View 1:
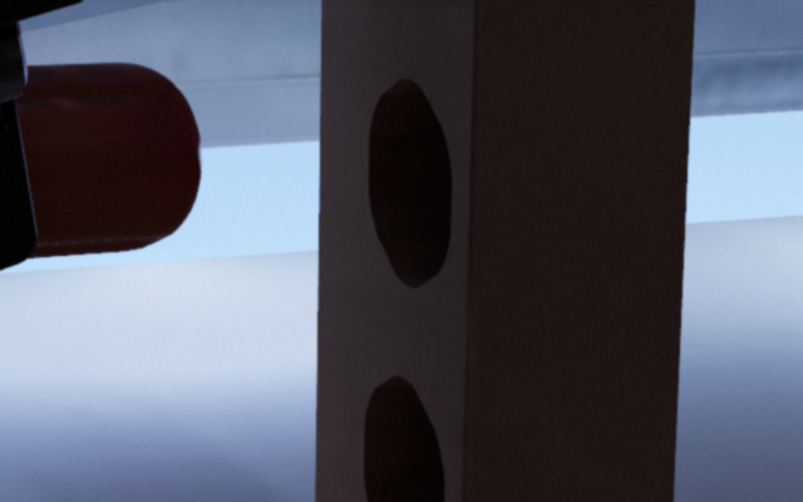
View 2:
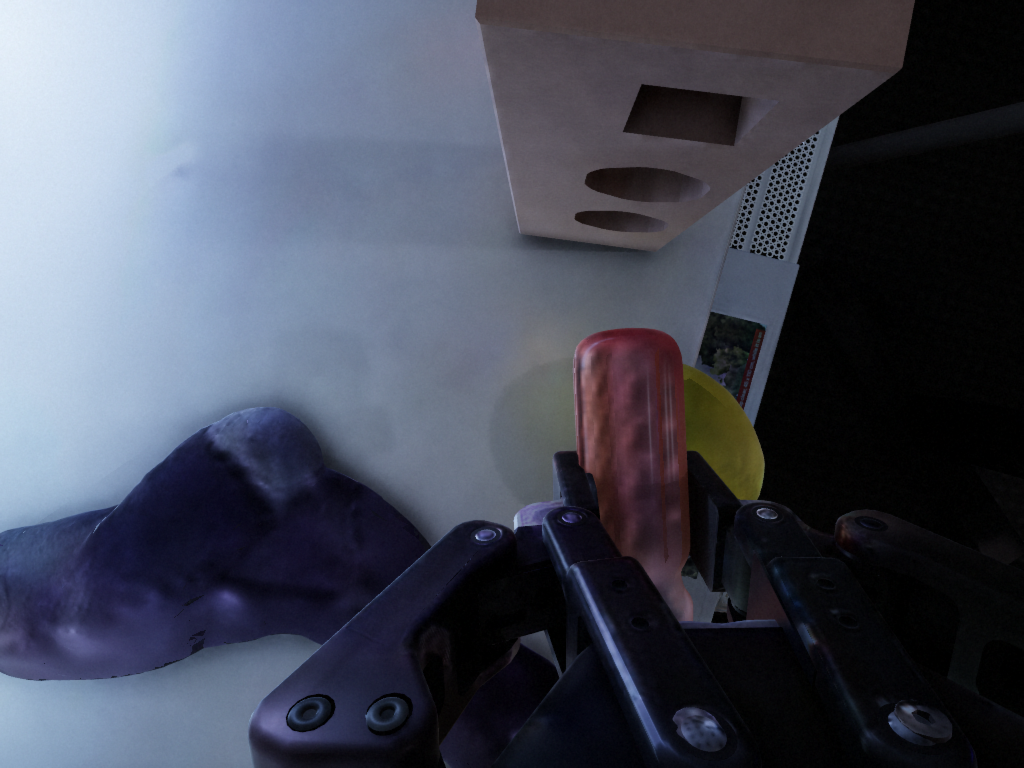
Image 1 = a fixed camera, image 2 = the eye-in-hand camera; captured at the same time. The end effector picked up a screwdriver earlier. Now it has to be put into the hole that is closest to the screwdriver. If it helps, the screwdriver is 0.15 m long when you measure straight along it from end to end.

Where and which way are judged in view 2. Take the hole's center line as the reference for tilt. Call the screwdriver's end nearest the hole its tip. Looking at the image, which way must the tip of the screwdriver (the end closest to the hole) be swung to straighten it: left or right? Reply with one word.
right
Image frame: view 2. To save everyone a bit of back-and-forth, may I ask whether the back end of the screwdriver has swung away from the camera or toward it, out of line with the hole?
Toward
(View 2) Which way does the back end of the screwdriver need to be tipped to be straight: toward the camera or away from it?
The back end needs to be tipped away from the camera.
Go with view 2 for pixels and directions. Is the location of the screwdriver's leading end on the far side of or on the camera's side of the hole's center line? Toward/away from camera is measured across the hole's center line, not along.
Camera's side
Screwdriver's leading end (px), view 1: [177, 154]
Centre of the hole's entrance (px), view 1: [409, 183]
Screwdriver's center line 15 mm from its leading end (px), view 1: [93, 158]
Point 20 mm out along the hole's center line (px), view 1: [293, 193]
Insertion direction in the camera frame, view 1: [0.92, -0.09, 0.39]
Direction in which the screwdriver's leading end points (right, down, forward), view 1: [0.82, -0.07, 0.57]
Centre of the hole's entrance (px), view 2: [645, 186]
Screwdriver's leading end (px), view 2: [624, 328]
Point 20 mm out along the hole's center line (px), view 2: [633, 259]
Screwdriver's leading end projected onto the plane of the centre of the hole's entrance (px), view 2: [647, 178]
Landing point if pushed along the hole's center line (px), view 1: [408, 136]
